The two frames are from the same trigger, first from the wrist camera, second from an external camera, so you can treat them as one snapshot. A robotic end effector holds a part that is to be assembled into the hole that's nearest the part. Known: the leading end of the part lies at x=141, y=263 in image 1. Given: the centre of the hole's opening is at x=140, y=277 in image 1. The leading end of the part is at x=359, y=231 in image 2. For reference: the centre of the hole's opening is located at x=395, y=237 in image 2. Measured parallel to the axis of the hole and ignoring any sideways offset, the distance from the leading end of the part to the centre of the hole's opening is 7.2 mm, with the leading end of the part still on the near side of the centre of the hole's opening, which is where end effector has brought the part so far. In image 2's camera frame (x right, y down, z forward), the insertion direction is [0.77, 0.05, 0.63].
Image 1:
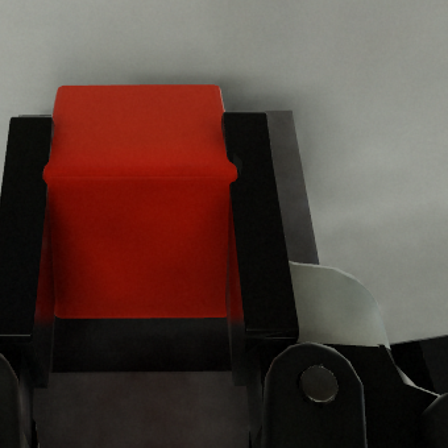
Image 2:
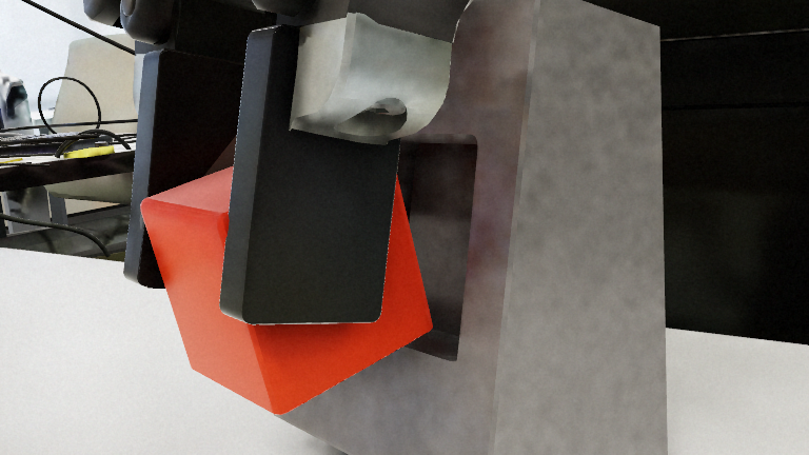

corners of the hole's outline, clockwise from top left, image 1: x=51, y=198, x=227, y=196, x=244, y=371, x=38, y=372
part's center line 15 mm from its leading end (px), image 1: x=140, y=195
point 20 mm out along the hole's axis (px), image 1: x=137, y=225
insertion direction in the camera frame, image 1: [0.03, 0.65, 0.76]
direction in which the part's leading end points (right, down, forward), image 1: [0.02, 0.90, 0.43]
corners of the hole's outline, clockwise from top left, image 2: x=343, y=132, x=480, y=134, x=456, y=363, x=326, y=321
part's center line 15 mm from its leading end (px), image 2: x=283, y=265
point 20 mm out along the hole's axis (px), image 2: x=293, y=232
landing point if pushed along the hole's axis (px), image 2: x=394, y=233
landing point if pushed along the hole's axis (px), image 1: x=141, y=280
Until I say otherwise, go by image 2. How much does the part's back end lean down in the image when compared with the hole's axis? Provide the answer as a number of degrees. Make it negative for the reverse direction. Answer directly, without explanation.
23.2
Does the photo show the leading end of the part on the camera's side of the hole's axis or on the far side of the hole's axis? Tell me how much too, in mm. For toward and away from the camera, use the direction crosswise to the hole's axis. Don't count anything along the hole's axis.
0.3 mm to the far side
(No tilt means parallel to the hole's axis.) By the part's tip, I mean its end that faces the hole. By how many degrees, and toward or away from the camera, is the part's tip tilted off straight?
2.5 degrees, toward the camera.
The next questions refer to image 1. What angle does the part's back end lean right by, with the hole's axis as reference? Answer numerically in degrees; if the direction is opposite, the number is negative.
1.3
